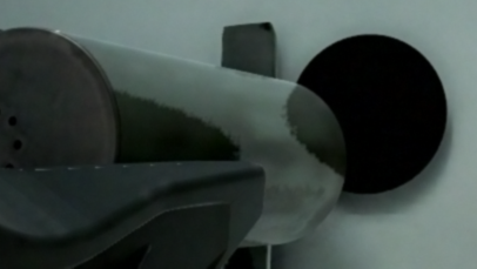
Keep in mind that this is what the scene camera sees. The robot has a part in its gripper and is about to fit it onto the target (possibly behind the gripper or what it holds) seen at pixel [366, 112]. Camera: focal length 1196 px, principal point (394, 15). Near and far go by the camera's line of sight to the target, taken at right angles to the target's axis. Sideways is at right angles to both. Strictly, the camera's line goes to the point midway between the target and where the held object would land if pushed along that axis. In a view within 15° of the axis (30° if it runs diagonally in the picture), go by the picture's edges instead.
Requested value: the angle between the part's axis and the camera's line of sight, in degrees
26 degrees

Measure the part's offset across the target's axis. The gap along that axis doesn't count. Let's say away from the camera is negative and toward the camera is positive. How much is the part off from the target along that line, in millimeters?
-10 mm

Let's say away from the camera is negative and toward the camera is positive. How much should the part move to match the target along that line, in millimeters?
+10 mm

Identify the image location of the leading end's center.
(270, 161)

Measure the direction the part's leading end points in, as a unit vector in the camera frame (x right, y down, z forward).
[0.34, 0.14, 0.93]

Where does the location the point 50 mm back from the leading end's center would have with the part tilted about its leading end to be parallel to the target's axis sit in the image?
(179, 124)

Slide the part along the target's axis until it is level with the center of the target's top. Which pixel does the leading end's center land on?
(283, 166)

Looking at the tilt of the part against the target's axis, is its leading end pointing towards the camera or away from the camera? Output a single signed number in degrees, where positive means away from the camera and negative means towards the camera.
-6

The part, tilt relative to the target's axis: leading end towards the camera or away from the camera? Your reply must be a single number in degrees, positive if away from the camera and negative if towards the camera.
-6

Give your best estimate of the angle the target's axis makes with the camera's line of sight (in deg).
15 degrees

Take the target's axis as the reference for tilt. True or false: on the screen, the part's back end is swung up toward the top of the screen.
False
